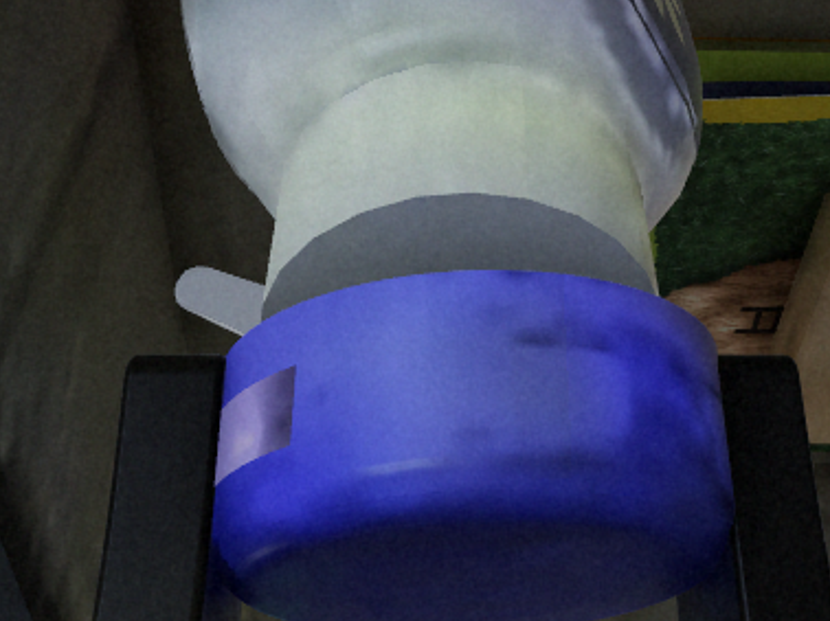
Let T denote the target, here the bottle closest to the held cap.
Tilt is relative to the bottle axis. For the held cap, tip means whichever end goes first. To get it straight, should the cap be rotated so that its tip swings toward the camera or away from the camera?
Away from the camera

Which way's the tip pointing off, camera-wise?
Toward the camera.

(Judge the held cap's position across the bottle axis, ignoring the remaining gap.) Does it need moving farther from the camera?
Yes.

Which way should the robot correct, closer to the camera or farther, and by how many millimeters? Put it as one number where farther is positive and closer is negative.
+7 mm

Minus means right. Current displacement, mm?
-1 mm
